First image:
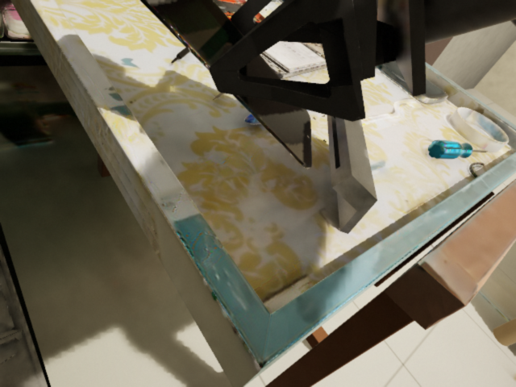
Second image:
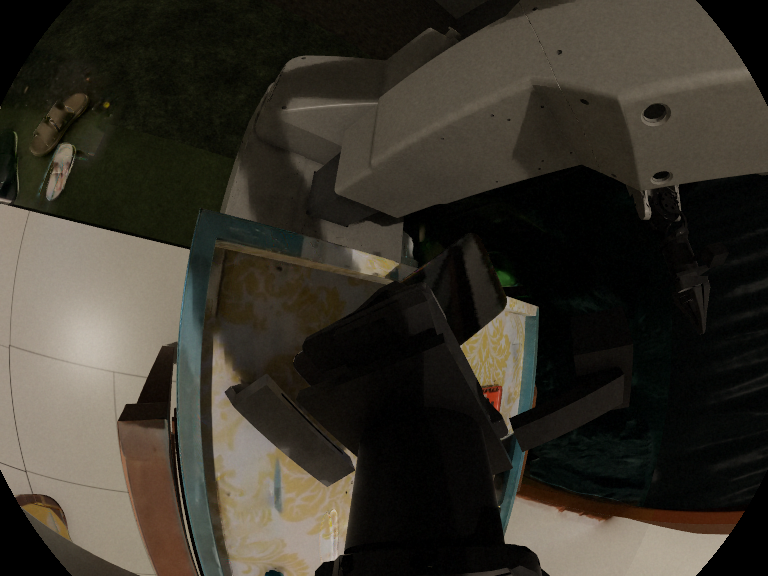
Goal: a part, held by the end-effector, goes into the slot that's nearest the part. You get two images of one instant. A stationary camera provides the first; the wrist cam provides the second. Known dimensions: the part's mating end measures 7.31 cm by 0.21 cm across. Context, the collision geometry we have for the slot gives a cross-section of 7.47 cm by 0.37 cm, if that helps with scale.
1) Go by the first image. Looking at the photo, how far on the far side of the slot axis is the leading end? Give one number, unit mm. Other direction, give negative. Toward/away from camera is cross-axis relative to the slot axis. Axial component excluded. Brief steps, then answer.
The first image: leading end at (310, 141), slot at (335, 137)
The second image: leading end at (319, 395), slot at (314, 427)
Let g be the gap along the axis, d the offset away from the first image's camera, and s the offset to the right in the first image
s ≈ -14.7 mm
In the first image it looks 10.4 mm out along the axis: 0.88 g + 0.47 d + 0.01 s = 10.4
In the second image it looks -17.2 mm across the axis (down is positive): 0.56 d + 0.83 s = -17.2
Solving: g = 16.8 mm, d = -8.9 mm
So: -8.9
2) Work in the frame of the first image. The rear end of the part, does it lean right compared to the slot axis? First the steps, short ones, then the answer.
Leading end at (310, 141)
50 mm back along its center line: (266, 92)
If it were straight, that would be at (262, 94)
The difference has a component of 4.0 px right
At about 1.53 px/mm, that's 4.0 / 1.53 = 2.6 mm
Its rear end leans asin(2.6 / 50) = 3° that way, so its leading end points left
So: yes
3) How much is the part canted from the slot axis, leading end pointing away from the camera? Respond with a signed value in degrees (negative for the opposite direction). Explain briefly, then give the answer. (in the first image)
If it were straight, the part would be seen about 65° from end-on
It's seen about 62° from end-on
Its rear end leans 65 - 62 = 3° towards the camera, so its leading end points away from the camera
So: 3
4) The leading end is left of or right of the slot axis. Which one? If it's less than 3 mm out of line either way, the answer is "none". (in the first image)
left
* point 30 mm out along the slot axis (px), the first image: (310, 111)
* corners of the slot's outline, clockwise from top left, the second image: (281, 392), (342, 452), (343, 455), (281, 394)
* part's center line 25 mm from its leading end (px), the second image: (346, 377)
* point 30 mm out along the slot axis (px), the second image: (347, 405)
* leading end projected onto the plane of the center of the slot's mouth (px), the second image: (301, 407)
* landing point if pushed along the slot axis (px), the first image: (324, 155)
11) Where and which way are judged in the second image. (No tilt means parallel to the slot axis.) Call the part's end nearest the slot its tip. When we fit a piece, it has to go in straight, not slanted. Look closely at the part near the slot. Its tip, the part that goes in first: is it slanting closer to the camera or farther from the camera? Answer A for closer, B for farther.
B
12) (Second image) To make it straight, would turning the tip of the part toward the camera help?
Yes
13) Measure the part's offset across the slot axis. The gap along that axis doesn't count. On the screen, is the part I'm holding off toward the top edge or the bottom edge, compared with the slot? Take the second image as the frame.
top
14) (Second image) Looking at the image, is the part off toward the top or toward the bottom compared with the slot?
It's off toward the top of the image.
